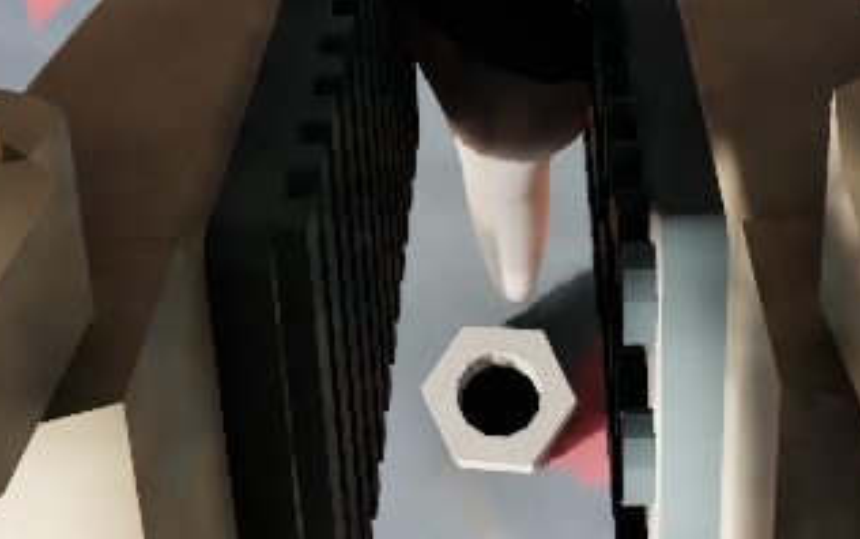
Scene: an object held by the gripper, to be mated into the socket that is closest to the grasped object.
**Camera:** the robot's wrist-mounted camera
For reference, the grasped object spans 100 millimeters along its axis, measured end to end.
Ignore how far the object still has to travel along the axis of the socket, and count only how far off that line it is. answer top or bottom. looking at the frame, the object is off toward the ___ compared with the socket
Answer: top

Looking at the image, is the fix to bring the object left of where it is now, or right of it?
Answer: The fix is to bring it left.

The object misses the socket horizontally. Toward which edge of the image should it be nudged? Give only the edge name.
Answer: left

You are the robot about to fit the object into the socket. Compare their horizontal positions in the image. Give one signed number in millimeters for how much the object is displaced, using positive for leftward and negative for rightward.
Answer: -2 mm
